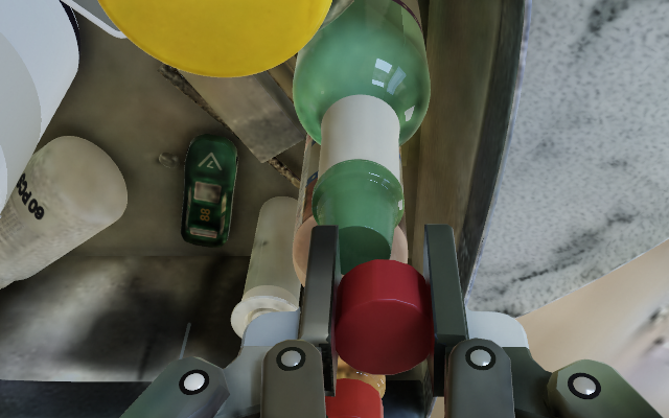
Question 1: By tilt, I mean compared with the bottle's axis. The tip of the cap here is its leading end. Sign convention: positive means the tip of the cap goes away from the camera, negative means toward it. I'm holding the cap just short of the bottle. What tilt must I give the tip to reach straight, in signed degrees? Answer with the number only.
-5

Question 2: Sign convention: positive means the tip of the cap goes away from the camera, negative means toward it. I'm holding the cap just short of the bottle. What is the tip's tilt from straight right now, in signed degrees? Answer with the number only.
5

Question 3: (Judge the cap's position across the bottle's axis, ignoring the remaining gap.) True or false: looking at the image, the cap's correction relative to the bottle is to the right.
False

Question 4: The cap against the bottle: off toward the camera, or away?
away

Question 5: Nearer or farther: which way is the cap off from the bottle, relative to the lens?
Farther
